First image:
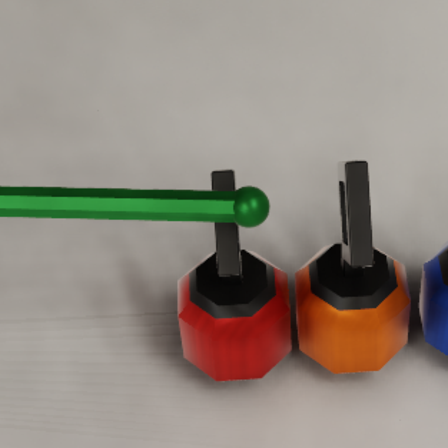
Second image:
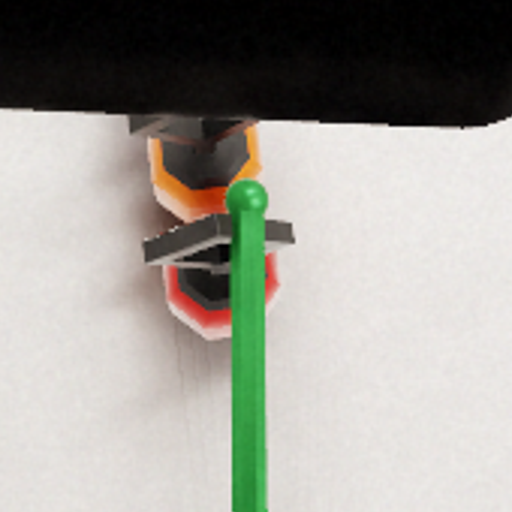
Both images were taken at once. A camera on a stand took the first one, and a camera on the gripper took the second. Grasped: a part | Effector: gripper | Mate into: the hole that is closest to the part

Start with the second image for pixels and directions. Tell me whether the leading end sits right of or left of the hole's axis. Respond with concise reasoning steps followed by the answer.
Leading end at (246, 178), hole at (202, 125)
Gap along the axis ≈ 10.0 mm
Pushed straight in, it lands at (235, 101)
Its miss has a component of 35.9 px right
Scale that way ≈ 7.91 px/mm
Offset = 35.9 / 7.91 = 4.5 mm
So: right
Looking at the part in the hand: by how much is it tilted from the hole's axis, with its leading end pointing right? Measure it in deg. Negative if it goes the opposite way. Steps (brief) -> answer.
Leading end at (246, 178)
30 mm back along its center line: (249, 428)
If it were straight, that would be at (283, 426)
The difference has a component of 34.8 px left
At about 8.72 px/mm, that's 34.8 / 8.72 = 4.0 mm
Its back end leans asin(4.0 / 30) = 8° that way, so its leading end points right
So: 8
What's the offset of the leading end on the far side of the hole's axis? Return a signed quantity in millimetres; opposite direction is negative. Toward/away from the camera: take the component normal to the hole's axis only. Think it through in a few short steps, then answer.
The second image: leading end at (246, 178), hole at (202, 125)
The first image: leading end at (269, 207), hole at (343, 212)
Let g be the gap along the axis, d the offset away from the second image's camera, and s the offset to the right in the second image
s ≈ 4.5 mm
In the second image it looks 7.2 mm out along the axis: 0.94 g + 0.33 d - 0.01 s = 7.2
In the first image it looks -1.3 mm across the axis (down is positive): 0.69 d + 0.72 s = -1.3
Solving: g = 10.0 mm, d = -6.6 mm
So: -6.6
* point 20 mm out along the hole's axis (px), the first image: (195, 223)
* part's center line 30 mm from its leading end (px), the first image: (40, 202)
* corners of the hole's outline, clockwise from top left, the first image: (339, 181), (344, 182), (348, 246), (343, 242)
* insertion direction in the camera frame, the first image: [1.00, -0.07, -0.01]
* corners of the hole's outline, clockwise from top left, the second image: (156, 131), (200, 109), (247, 118), (203, 139)
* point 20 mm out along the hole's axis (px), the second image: (223, 275)
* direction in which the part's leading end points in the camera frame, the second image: [-0.01, -0.95, 0.32]
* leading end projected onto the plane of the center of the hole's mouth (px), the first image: (348, 202)
